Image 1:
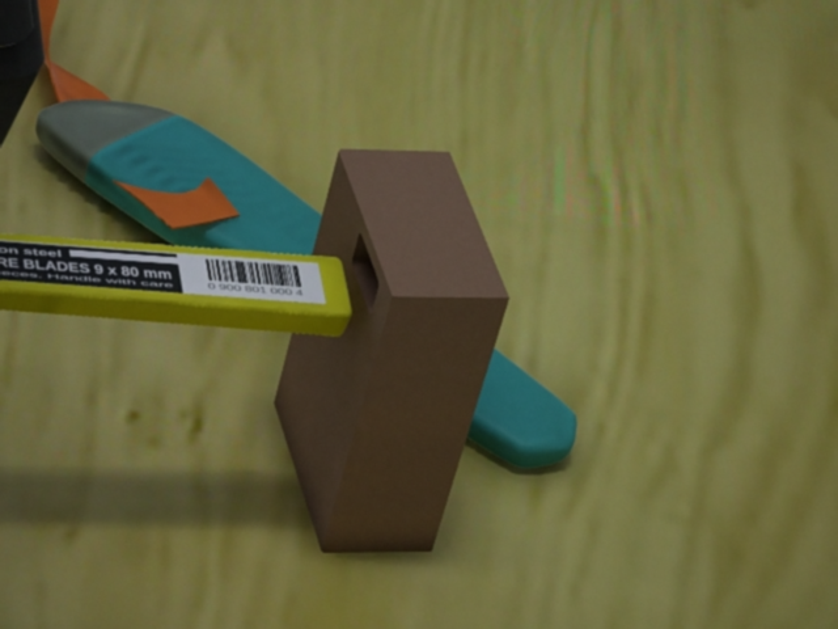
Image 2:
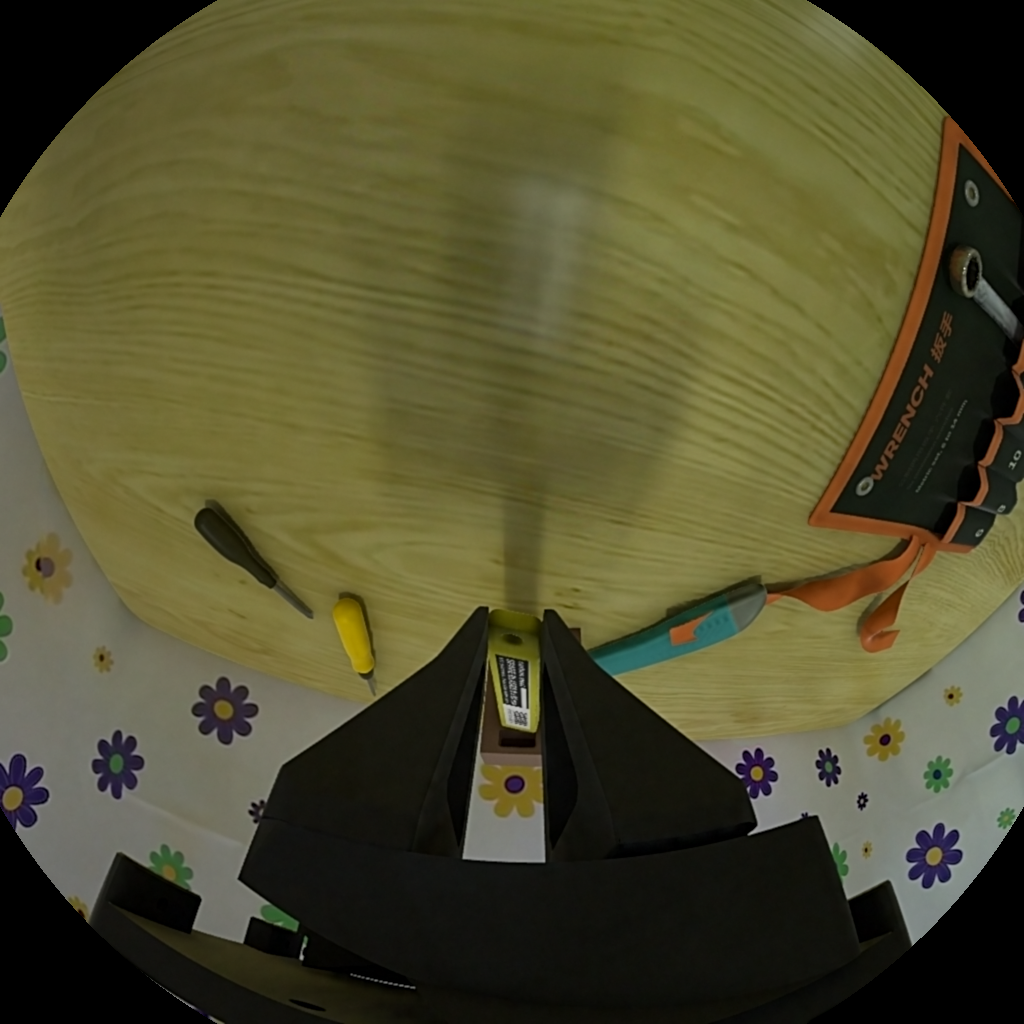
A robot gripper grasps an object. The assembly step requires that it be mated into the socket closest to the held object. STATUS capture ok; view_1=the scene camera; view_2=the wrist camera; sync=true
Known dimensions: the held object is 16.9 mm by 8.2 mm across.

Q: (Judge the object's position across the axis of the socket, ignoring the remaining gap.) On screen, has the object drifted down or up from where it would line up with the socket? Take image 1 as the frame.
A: Down

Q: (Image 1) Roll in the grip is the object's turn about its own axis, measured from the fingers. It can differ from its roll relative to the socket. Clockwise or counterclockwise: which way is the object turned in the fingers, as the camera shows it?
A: clockwise

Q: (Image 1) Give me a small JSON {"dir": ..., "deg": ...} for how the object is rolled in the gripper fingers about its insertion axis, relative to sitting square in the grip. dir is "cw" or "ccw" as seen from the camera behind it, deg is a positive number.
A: {"dir": "cw", "deg": 12}

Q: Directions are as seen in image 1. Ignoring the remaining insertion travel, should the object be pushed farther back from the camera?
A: No.

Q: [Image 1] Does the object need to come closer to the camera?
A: Yes.

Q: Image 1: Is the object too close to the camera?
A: No.

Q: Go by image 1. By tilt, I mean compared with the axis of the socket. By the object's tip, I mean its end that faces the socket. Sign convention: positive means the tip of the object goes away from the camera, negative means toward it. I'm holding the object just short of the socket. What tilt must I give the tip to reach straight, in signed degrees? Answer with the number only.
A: -2

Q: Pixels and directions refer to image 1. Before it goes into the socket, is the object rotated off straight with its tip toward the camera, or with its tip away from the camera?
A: It's rotated with its tip away from the camera.

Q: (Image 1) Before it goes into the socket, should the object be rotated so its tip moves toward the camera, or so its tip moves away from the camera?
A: It should be rotated so its tip moves toward the camera.

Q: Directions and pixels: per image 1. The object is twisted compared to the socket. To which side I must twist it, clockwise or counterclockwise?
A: Counterclockwise

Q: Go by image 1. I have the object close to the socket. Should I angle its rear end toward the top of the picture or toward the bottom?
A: Bottom

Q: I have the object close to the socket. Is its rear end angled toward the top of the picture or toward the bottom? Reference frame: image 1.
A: Top
